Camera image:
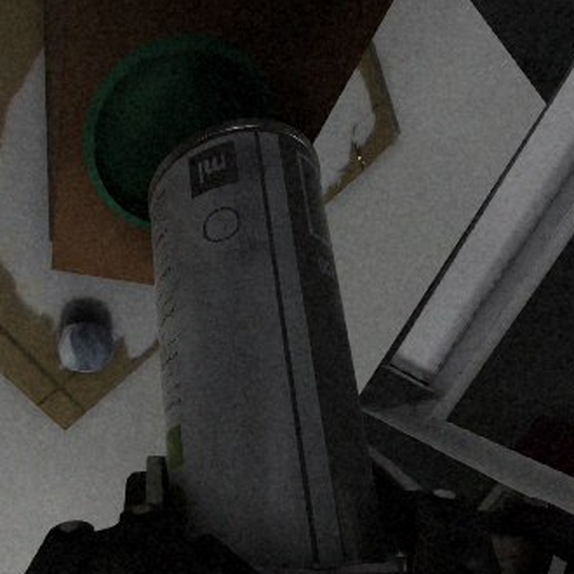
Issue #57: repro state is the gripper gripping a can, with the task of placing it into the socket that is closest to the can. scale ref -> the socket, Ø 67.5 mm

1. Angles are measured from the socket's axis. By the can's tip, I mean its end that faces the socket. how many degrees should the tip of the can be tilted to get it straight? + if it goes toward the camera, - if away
-10°
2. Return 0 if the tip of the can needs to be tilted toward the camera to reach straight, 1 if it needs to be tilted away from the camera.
1
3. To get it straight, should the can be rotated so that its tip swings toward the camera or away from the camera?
Away from the camera
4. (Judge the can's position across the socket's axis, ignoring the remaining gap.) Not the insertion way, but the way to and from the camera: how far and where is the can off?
11.9 mm too far from the camera
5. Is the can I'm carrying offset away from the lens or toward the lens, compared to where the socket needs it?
It's offset away from the lens.
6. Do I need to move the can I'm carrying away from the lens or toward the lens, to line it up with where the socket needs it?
I need to move it toward the lens.
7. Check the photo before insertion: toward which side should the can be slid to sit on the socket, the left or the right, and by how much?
The left, 17.4 mm
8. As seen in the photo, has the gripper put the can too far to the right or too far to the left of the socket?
It has put it too far to the right.
